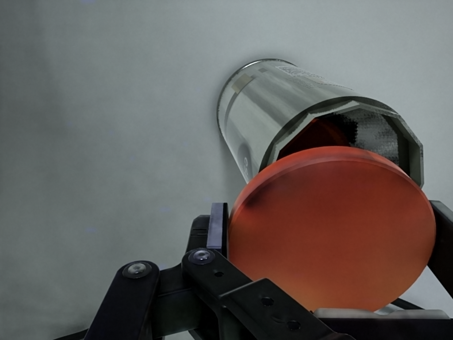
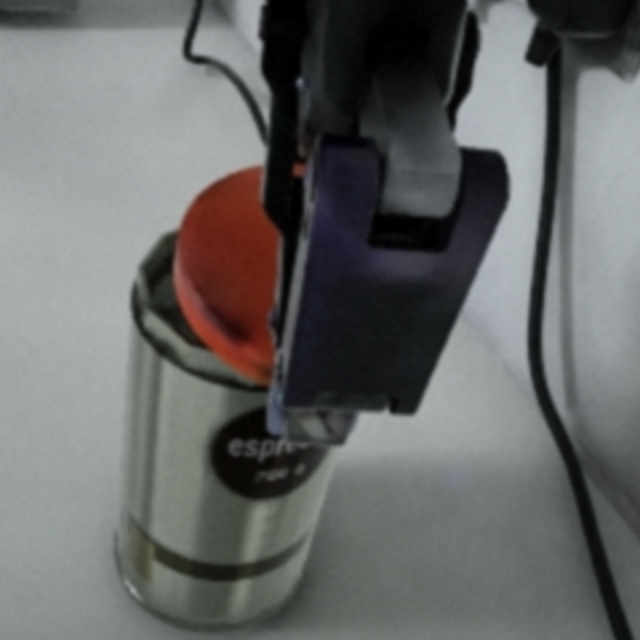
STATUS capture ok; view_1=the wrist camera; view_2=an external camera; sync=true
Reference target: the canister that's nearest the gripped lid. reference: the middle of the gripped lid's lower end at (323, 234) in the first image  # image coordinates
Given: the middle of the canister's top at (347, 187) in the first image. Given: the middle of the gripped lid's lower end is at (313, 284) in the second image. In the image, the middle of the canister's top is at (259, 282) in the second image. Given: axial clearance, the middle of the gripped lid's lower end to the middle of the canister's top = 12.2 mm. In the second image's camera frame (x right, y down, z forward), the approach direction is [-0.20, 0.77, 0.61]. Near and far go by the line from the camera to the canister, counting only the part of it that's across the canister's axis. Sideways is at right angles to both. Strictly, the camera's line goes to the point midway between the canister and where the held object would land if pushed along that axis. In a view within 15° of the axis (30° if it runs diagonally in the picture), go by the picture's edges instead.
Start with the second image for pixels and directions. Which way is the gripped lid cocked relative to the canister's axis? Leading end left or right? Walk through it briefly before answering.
Leading end at (313, 284)
10 mm back along its center line: (323, 260)
If it were straight, that would be at (320, 255)
The difference has a component of 3.9 px right
At about 3.77 px/mm, that's 3.9 / 3.77 = 1.0 mm
Its tail end leans asin(1.0 / 10) = 6° that way, so its leading end points left
=> Left
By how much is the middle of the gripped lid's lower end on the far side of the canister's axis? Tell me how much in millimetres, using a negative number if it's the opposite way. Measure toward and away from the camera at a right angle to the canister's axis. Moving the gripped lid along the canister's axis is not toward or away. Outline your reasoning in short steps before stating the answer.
The second image: leading end at (313, 284), canister at (259, 282)
The first image: leading end at (323, 234), canister at (347, 187)
Let g be the gap along the axis, d the offset away from the second image's camera, and s the offset to the right in the second image
s ≈ 15.1 mm
In the second image it looks 1.9 mm out along the axis: 0.79 g + 0.61 d - 0.02 s = 1.9
In the first image it looks 19.4 mm across the axis (down is positive): -0.58 d + 0.81 s = 19.4
Solving: g = 12.3 mm, d = -12.4 mm
=> -12.4
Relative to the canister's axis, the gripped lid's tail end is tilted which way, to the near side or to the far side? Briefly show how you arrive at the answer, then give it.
If it were straight, the gripped lid would be seen about 53° from end-on
It's seen about 44° from end-on
Its tail end leans 53 - 44 = 9° to the near side, so its leading end points to the far side
=> Near side
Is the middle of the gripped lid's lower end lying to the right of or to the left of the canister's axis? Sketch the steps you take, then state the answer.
Leading end at (313, 284), canister at (259, 282)
Gap along the axis ≈ 12.2 mm
Pushed straight on, it lands at (305, 318)
Its miss has a component of 52.7 px right
Scale that way ≈ 3.48 px/mm
Offset = 52.7 / 3.48 = 15.1 mm
=> Right
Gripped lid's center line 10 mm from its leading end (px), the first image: (329, 250)
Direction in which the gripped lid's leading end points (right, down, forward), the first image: [0.01, -0.46, 0.89]
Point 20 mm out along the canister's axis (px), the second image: (269, 226)
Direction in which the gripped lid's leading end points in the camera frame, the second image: [-0.28, 0.64, 0.71]
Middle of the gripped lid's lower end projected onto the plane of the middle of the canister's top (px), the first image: (312, 219)
